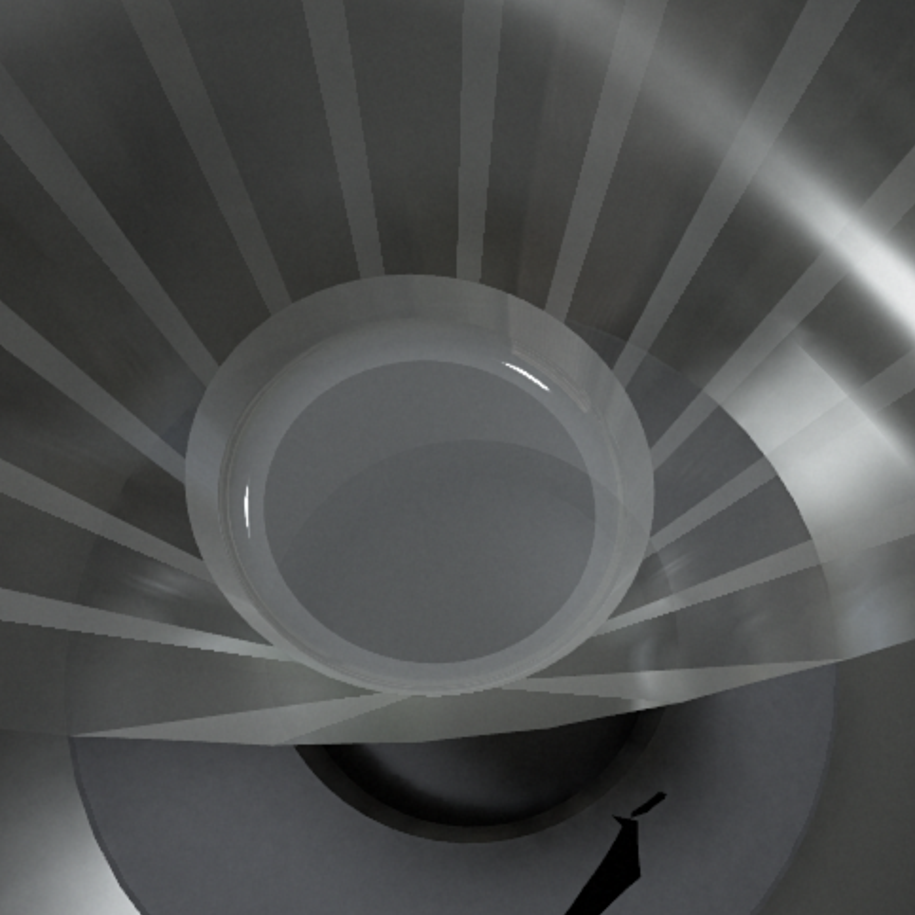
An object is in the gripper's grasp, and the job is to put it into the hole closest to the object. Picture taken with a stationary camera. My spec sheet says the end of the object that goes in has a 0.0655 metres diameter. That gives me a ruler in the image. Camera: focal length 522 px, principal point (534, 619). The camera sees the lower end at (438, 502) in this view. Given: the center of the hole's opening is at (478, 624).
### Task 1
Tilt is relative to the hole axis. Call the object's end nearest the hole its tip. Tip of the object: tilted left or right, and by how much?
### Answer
Left by 4°
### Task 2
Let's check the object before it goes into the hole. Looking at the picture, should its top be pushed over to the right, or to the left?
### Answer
Left
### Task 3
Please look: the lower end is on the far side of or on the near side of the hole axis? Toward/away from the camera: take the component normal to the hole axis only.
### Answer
Far side
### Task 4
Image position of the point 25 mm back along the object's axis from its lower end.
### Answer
(433, 409)
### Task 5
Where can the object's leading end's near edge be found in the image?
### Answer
(465, 683)
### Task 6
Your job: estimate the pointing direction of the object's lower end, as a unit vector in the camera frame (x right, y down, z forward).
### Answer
[-0.16, 0.22, 0.96]
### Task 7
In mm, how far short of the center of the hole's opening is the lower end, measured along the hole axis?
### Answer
Can't tell exactly from nearly end-on: about 0 to 11 mm. A look from the side would settle it.
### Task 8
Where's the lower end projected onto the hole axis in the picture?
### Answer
(478, 621)
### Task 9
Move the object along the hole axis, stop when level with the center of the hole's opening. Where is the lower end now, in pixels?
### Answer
(439, 508)
